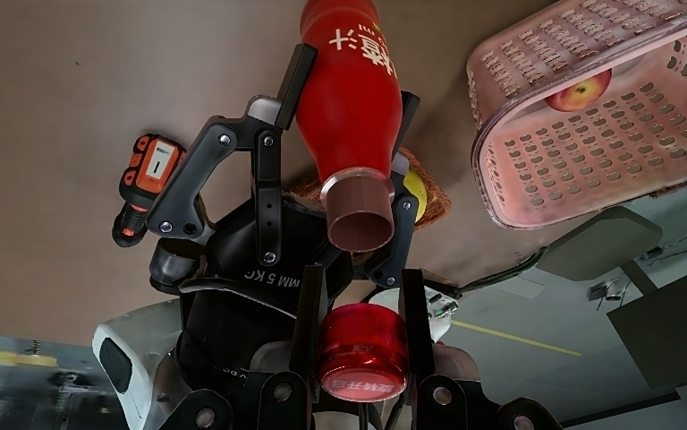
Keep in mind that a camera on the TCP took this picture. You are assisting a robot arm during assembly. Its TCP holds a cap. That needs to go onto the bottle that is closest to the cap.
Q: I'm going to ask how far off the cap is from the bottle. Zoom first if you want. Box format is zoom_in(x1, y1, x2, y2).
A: zoom_in(200, 120, 510, 430)
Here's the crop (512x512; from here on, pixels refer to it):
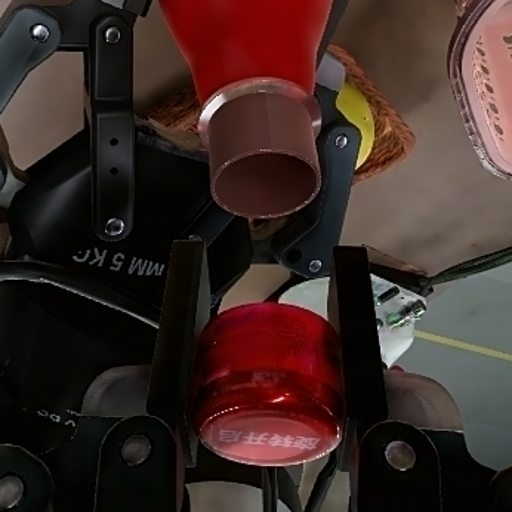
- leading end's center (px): (268, 342)
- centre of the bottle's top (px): (266, 186)
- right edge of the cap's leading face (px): (339, 341)
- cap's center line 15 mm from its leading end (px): (268, 416)
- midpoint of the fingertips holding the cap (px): (269, 277)
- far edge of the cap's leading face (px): (272, 378)
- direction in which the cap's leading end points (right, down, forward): [0.04, -0.66, 0.75]
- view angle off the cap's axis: 59 degrees
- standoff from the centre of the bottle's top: 27.8 mm
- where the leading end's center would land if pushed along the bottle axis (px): (258, 227)
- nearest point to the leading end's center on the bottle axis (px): (279, 307)

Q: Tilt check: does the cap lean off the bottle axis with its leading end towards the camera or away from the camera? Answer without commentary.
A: away

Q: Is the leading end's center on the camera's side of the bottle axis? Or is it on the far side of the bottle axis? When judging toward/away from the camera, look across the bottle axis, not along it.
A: far side

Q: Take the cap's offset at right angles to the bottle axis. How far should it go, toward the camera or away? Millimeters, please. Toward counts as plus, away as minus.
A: +14.8 mm

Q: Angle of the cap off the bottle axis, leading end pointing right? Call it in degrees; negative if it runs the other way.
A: 5

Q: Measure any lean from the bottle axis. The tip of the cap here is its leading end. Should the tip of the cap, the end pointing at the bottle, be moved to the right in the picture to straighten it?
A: No
